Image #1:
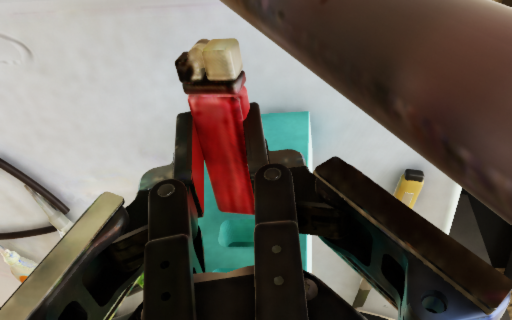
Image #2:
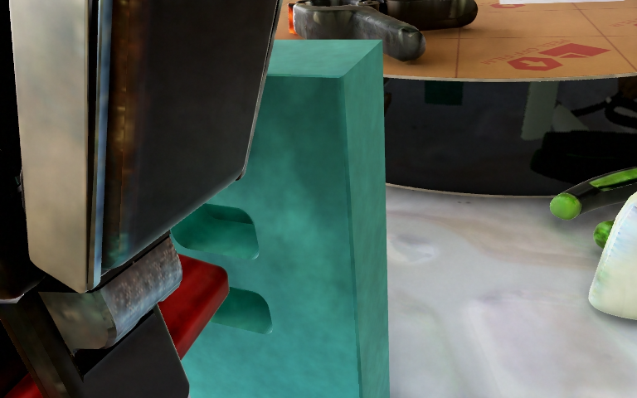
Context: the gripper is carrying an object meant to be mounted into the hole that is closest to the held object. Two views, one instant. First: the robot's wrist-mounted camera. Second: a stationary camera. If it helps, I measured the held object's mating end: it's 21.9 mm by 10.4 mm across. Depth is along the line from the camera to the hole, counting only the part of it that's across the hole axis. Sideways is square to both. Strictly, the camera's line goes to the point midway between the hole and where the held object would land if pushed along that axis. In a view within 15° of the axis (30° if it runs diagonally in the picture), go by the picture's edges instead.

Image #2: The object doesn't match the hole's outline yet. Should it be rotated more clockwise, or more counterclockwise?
It should be rotated more counterclockwise.
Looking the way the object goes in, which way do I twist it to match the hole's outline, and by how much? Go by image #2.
Counterclockwise, 10°
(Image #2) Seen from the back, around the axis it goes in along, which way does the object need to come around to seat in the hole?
Counterclockwise
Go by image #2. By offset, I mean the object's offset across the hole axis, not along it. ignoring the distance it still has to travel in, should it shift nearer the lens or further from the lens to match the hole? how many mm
nearer the lens, 1.7 mm
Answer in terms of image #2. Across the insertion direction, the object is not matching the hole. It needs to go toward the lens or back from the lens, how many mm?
Toward the lens, 1.7 mm.
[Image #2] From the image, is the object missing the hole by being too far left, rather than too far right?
No
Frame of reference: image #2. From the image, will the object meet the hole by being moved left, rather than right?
Yes
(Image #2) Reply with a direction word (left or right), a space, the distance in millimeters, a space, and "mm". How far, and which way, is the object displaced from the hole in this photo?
right 3.8 mm
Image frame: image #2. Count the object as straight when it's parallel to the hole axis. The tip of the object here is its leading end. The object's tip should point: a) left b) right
b
